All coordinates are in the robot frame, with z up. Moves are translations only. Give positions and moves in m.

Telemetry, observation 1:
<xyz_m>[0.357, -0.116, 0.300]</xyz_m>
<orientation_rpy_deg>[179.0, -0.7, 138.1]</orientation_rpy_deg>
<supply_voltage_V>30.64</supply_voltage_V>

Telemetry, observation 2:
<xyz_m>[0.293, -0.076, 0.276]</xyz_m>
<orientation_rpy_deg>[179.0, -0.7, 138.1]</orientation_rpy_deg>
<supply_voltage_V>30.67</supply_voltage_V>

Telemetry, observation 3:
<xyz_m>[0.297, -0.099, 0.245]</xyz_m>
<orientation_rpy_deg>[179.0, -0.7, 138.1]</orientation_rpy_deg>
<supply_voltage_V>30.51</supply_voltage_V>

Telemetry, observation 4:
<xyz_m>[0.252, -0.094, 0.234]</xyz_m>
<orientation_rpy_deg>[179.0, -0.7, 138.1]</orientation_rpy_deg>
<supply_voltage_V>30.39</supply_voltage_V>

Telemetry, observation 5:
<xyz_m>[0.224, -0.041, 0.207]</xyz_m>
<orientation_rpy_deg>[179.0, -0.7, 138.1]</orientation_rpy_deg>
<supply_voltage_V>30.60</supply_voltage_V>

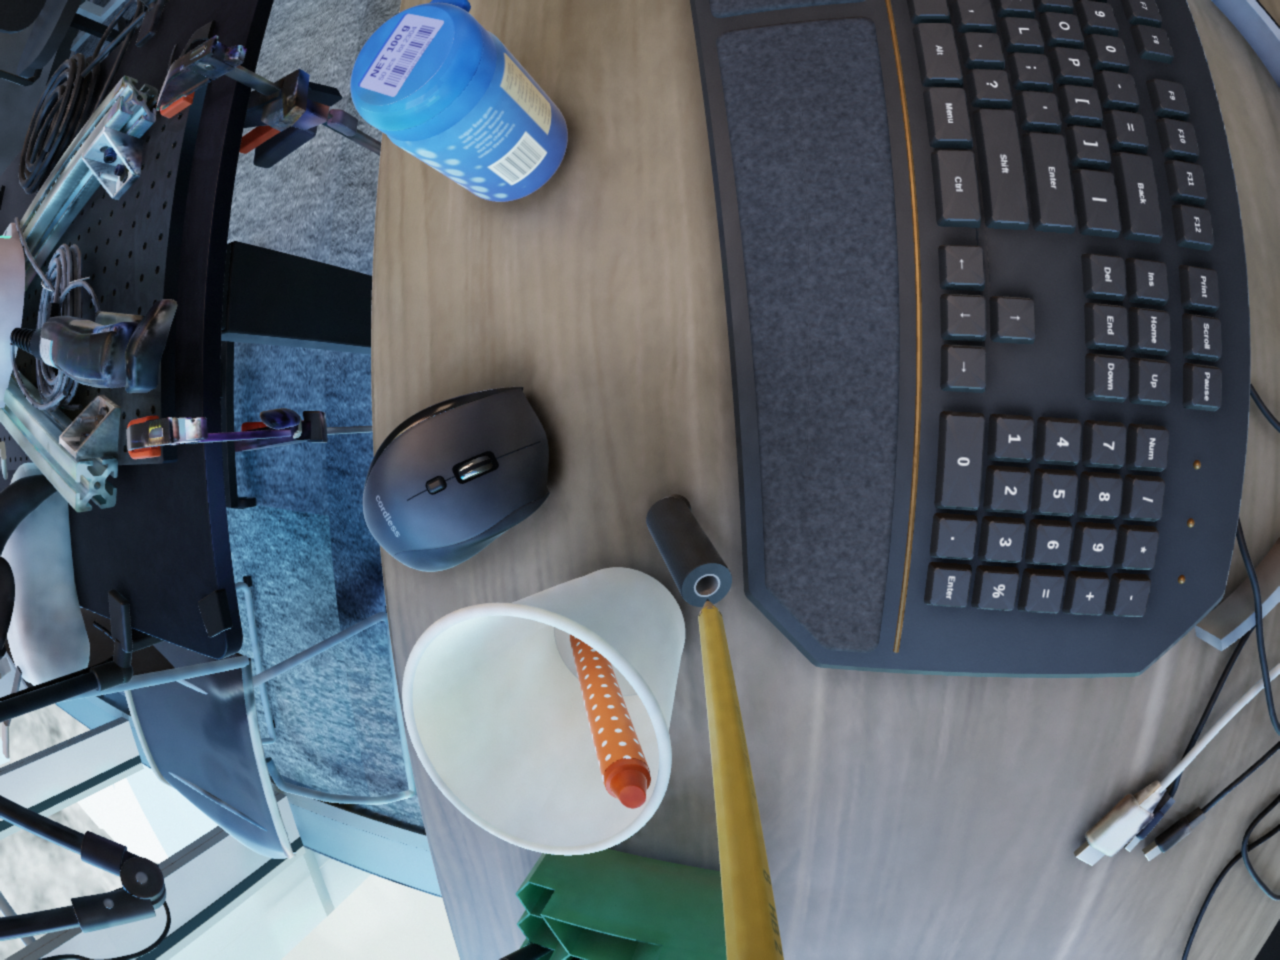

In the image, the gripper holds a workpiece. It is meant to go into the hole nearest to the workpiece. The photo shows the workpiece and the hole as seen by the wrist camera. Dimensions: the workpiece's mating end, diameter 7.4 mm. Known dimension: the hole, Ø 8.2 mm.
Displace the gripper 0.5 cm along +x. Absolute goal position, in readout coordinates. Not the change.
[0.229, -0.041, 0.207]

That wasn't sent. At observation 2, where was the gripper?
[0.293, -0.076, 0.276]

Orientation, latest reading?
[179.0, -0.7, 138.1]

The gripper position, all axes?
[0.224, -0.041, 0.207]
